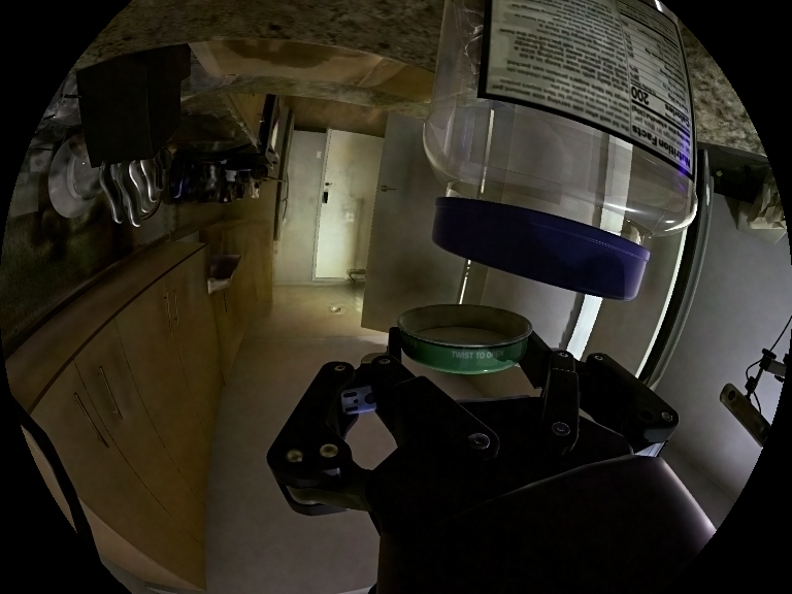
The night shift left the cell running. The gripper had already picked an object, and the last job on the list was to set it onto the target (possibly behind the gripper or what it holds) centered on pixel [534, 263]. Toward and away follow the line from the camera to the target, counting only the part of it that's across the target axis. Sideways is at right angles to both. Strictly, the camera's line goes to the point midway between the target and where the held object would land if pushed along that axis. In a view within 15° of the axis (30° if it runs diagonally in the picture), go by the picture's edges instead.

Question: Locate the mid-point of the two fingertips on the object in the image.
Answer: (458, 337)
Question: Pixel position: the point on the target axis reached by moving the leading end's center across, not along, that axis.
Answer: (517, 327)
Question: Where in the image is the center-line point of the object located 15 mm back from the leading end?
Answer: (463, 344)
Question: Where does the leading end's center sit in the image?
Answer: (465, 318)
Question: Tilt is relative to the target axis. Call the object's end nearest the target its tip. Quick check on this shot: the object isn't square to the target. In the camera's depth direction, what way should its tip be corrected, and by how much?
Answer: Toward the camera, 3°
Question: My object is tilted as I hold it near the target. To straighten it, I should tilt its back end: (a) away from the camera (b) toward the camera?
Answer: a
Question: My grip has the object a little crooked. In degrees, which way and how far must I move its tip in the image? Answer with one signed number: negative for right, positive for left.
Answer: -11°
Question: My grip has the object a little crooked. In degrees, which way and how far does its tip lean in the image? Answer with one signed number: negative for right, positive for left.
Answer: 11°
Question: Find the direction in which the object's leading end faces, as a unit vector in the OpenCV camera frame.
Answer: [-0.01, -0.98, -0.20]
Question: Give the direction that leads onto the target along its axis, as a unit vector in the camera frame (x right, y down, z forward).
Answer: [0.14, -0.94, -0.32]
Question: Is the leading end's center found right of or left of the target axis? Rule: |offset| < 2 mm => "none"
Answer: Left
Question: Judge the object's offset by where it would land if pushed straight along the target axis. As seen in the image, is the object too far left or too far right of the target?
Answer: Too far left
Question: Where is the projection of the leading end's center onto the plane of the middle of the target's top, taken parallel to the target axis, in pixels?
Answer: (480, 252)
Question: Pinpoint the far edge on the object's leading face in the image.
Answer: (475, 304)
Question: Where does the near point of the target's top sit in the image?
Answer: (545, 284)
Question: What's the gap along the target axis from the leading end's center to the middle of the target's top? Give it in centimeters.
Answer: 3.71 cm
